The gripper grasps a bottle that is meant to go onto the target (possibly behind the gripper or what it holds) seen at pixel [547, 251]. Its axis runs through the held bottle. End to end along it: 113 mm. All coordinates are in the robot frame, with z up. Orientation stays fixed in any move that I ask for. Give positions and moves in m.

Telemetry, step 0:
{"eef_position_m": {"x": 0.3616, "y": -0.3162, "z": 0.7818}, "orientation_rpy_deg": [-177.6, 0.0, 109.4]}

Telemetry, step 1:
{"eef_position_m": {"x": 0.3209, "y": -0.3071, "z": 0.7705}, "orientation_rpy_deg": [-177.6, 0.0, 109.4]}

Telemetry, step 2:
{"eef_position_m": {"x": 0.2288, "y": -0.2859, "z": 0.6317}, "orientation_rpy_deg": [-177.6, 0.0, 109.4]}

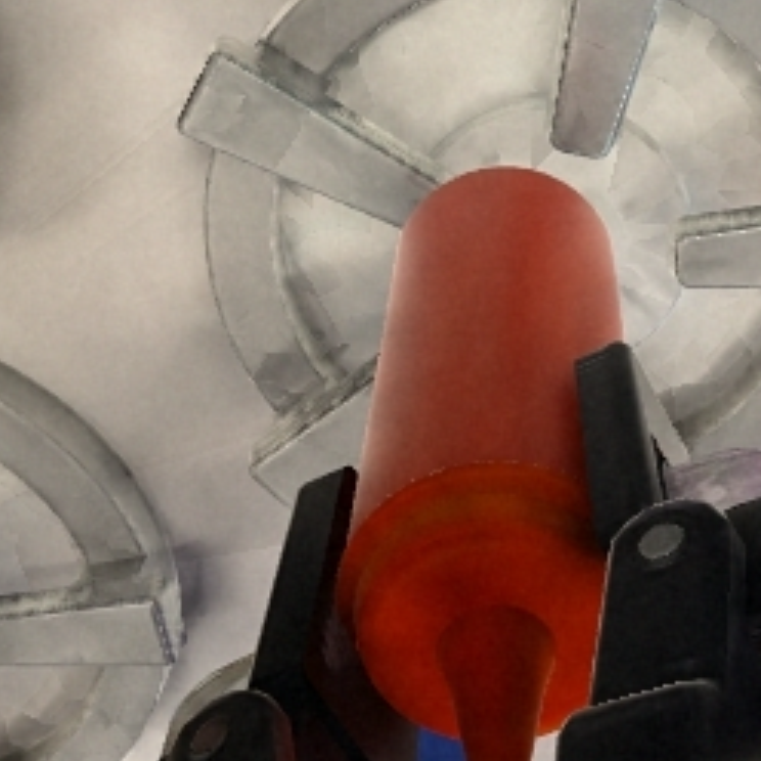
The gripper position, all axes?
{"x": 0.2288, "y": -0.2859, "z": 0.6317}
